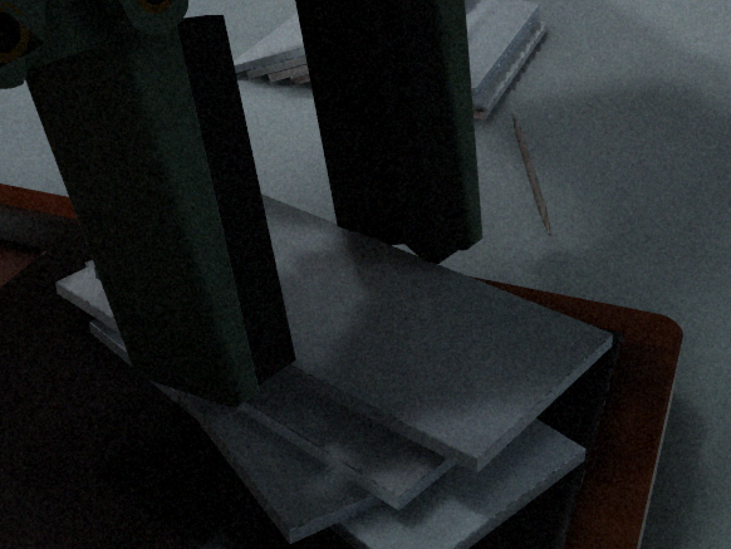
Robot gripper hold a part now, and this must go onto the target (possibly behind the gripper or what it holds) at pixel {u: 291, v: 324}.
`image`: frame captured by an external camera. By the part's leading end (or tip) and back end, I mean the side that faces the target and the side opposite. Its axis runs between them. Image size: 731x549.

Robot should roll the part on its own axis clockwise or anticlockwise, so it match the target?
clockwise
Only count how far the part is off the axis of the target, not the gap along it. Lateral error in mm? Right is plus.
7.9 mm
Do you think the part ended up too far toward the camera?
Yes
